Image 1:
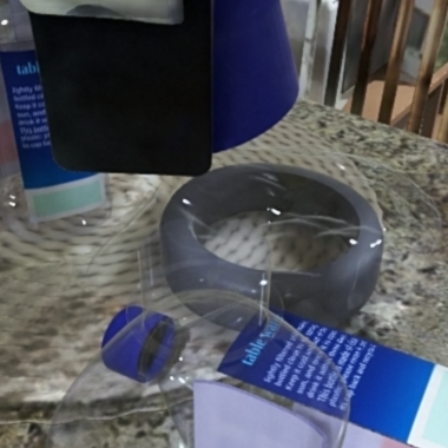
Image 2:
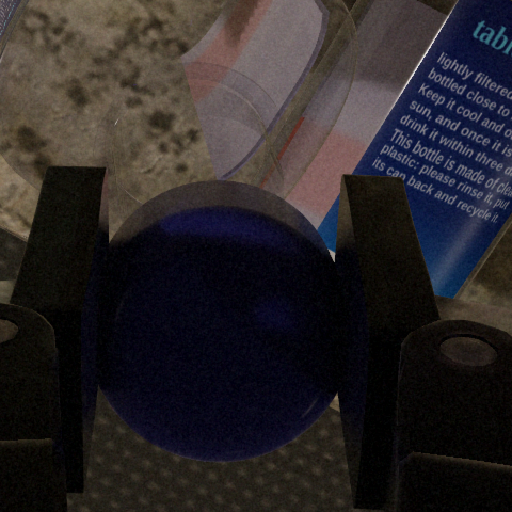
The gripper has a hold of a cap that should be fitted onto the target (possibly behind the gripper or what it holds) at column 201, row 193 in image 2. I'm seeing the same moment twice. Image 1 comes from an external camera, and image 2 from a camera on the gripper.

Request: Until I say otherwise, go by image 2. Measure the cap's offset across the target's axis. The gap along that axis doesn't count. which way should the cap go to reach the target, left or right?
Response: right
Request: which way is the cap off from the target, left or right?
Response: left
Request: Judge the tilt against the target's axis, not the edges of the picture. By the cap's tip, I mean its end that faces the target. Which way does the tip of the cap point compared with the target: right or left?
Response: Right
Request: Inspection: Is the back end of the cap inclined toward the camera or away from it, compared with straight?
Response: The back end is inclined 16° toward the camera.
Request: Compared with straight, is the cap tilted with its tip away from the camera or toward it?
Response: It's tilted with its tip away from the camera.
